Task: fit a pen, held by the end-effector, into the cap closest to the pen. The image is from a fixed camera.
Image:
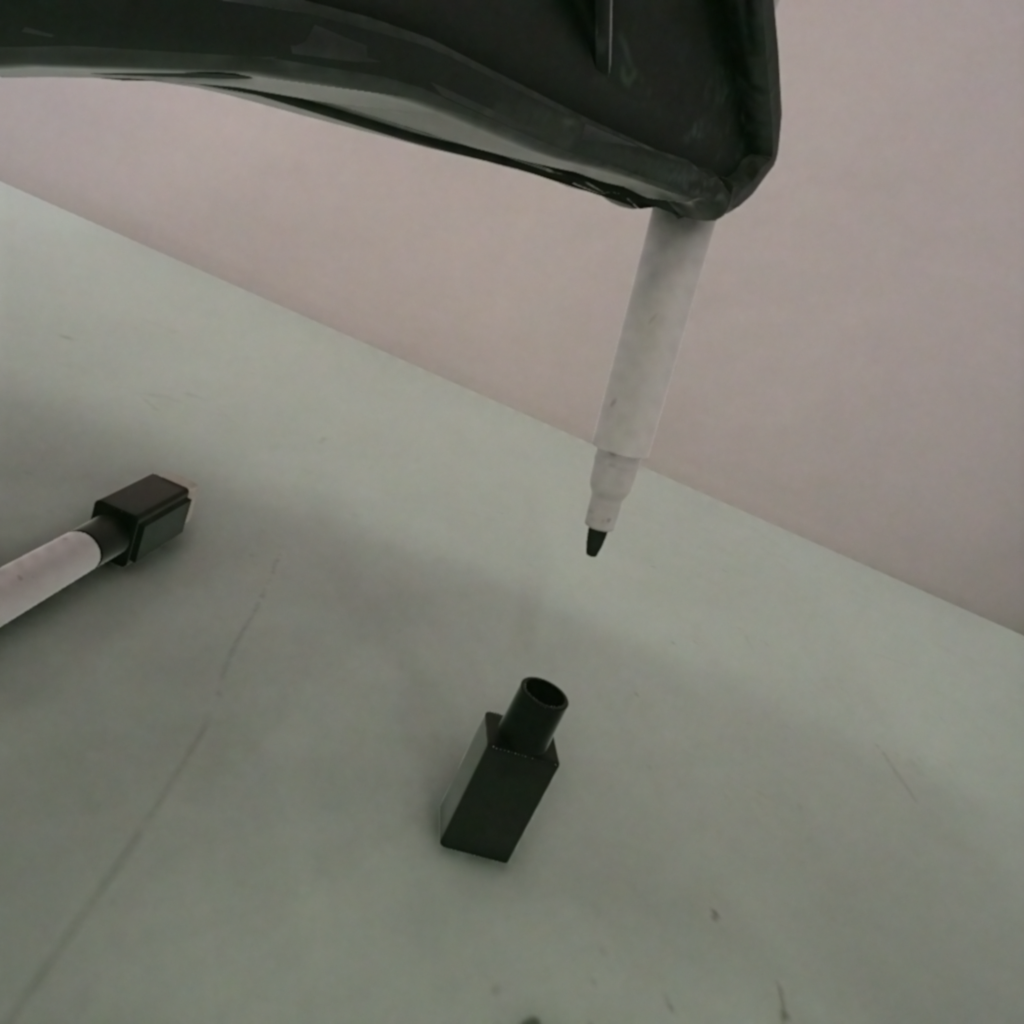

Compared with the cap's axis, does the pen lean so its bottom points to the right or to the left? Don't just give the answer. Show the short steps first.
Bottom at [591, 555]
50 mm back along its center line: [677, 237]
If it were straight, that would be at [738, 258]
The difference has a component of 63.0 px to the left
At about 7.0 px/mm, that's 63.0 / 7.0 = 9.0 mm
Its back end leans asin(9.0 / 50) = 10° that way, so its bottom points to the right
Answer: Right

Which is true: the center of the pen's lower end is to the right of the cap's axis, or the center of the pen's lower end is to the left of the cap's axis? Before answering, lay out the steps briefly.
Bottom at [591, 555], cap at [545, 692]
Gap along the axis ≈ 26.5 mm
Pushed straight in, it lands at [526, 686]
Its miss has a component of 19.7 px to the left
Scale that way ≈ 5.82 px/mm
Offset = 19.7 / 5.82 = 3.4 mm
Answer: Left

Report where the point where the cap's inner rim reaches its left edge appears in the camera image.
[526, 682]

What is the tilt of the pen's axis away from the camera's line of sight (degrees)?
70

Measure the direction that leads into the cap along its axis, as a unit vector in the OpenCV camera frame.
[-0.39, 0.87, 0.30]

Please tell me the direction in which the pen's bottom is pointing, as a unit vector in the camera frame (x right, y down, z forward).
[-0.22, 0.93, 0.31]
